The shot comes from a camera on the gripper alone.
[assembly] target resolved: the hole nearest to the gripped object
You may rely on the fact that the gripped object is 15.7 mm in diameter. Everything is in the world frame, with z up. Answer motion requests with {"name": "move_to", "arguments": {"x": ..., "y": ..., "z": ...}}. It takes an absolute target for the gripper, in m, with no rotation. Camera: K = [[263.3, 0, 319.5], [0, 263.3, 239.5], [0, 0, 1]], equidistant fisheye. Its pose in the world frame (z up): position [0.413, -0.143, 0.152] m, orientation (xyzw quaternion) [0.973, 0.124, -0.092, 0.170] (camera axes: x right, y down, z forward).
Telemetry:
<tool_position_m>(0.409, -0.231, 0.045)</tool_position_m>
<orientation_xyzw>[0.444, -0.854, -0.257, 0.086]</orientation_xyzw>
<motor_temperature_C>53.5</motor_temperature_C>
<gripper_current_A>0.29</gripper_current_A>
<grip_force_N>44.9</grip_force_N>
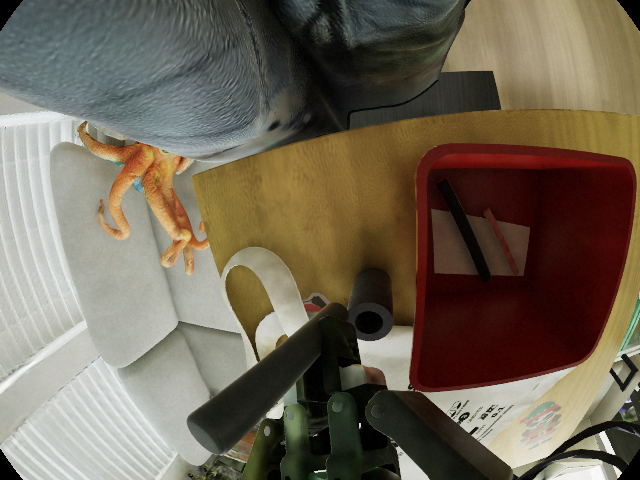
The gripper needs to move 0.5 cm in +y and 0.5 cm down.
{"name": "move_to", "arguments": {"x": 0.409, "y": -0.226, "z": 0.040}}
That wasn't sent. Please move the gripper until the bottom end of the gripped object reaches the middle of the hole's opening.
{"name": "move_to", "arguments": {"x": 0.431, "y": -0.242, "z": 0.030}}
